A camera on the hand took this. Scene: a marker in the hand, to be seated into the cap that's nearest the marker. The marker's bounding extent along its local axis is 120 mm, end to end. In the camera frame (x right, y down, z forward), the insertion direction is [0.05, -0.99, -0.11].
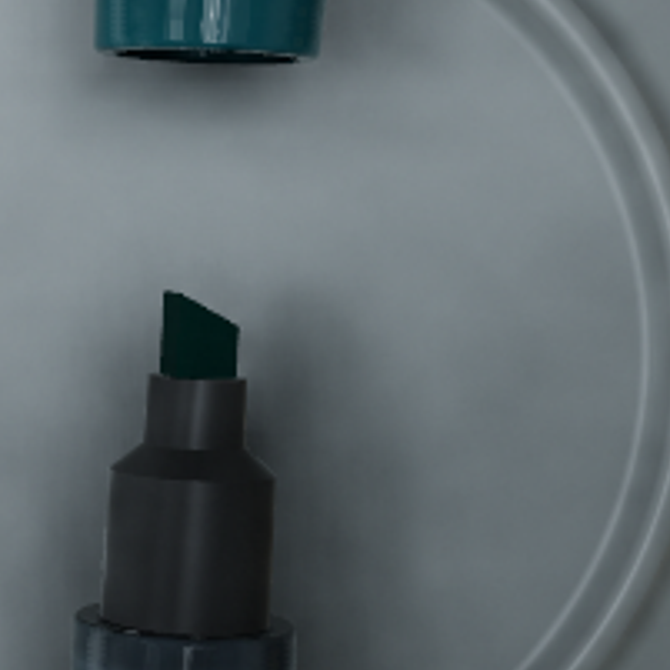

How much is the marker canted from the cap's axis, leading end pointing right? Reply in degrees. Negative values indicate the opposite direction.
-1
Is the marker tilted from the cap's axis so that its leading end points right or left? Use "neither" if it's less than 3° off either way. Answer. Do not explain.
neither
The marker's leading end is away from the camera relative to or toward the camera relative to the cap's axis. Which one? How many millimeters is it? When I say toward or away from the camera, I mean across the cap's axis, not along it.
Hard to tell from this view: somewhere between 8.0 mm toward and 7.0 mm away. A closer look or another angle would help.
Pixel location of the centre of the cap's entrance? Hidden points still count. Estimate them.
(205, 56)
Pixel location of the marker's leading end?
(191, 292)
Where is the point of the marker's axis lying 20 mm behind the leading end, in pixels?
(177, 563)
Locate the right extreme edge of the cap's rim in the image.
(301, 60)
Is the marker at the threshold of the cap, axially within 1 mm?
no
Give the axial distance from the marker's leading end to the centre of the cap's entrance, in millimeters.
17.1 mm
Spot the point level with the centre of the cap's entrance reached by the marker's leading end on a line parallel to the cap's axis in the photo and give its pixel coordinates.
(206, 54)
